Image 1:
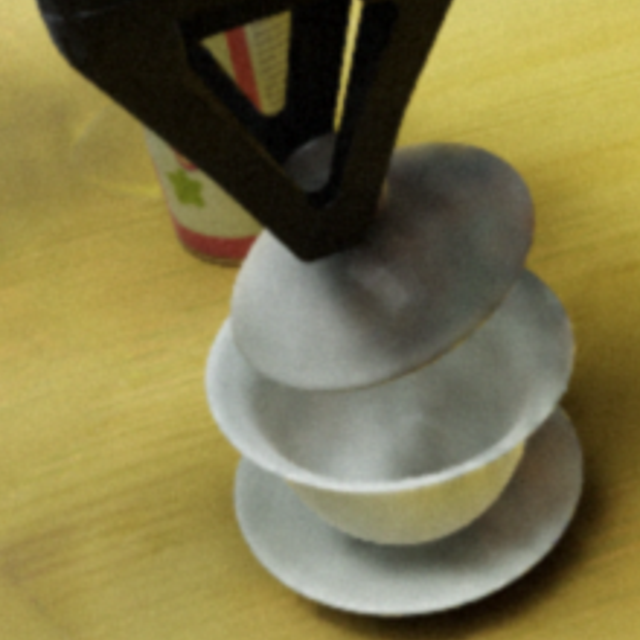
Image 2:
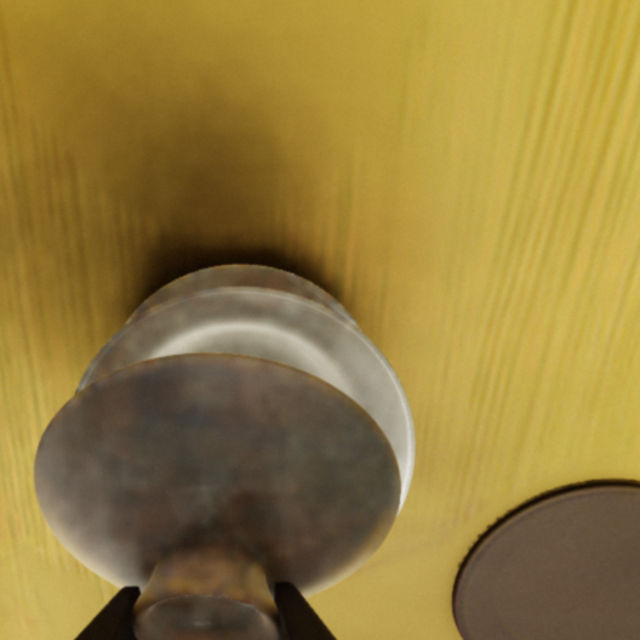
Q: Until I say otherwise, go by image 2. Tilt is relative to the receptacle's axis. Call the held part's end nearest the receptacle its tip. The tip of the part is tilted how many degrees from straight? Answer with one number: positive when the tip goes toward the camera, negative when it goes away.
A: +17°
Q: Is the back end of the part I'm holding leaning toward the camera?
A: No.
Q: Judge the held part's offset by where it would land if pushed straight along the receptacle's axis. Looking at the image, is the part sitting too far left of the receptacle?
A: Yes
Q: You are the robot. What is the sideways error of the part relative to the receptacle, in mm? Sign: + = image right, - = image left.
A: -4.5 mm
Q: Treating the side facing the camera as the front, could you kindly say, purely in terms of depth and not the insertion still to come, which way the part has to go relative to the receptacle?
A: Toward the back
